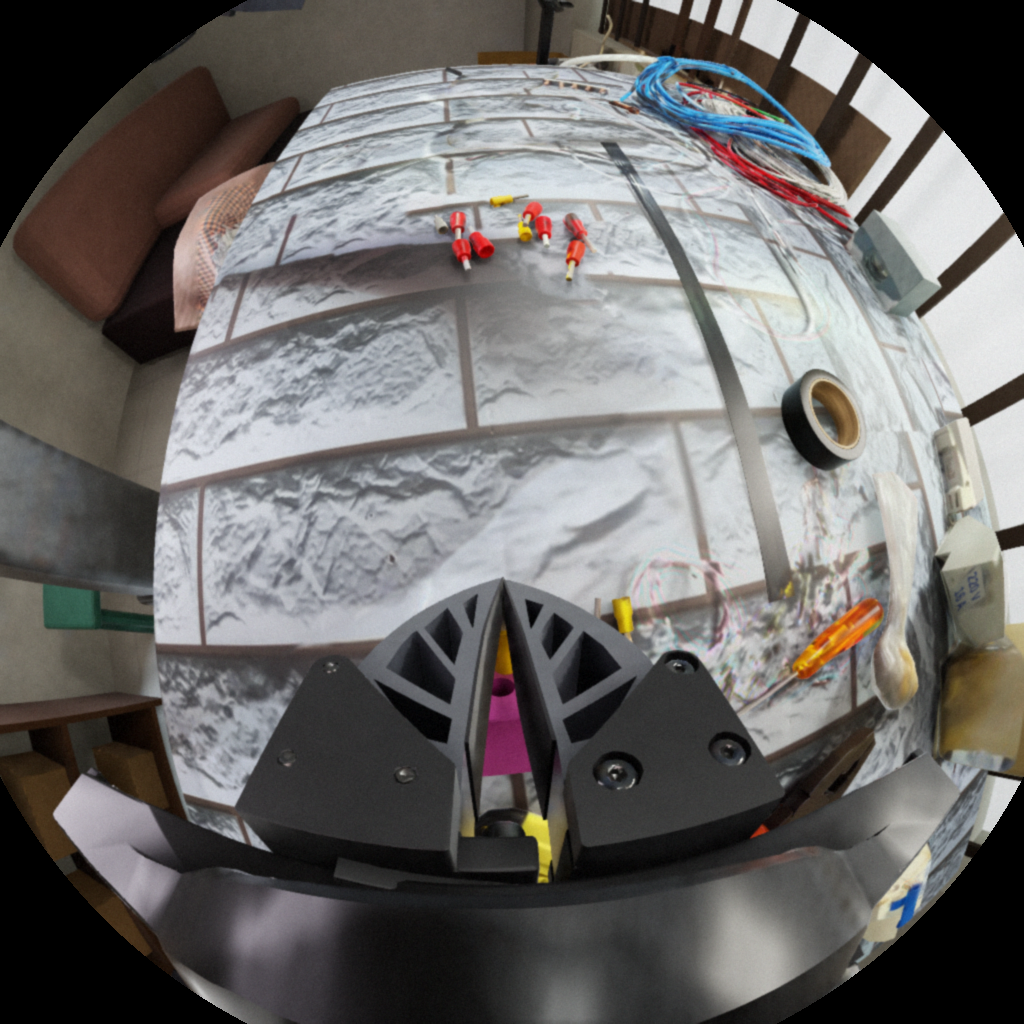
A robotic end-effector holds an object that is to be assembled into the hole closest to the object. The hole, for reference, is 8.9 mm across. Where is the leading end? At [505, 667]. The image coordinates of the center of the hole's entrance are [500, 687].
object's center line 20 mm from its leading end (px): [502, 617]
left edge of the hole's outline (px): [486, 687]
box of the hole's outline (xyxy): [486, 678, 514, 696]
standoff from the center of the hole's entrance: 0.8 mm
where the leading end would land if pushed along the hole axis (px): [505, 669]
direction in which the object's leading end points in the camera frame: [0.04, 0.96, 0.29]
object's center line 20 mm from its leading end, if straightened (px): [503, 617]
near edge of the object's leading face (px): [506, 675]

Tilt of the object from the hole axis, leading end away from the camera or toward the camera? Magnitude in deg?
0.0°

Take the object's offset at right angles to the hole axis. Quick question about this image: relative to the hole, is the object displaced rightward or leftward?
It's displaced rightward.

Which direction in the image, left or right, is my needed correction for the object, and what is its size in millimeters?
Left, 2.0 mm

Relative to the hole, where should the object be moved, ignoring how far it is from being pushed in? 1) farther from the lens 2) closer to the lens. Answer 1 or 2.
2

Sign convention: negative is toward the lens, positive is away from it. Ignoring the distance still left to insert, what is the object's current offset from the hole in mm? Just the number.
8.9
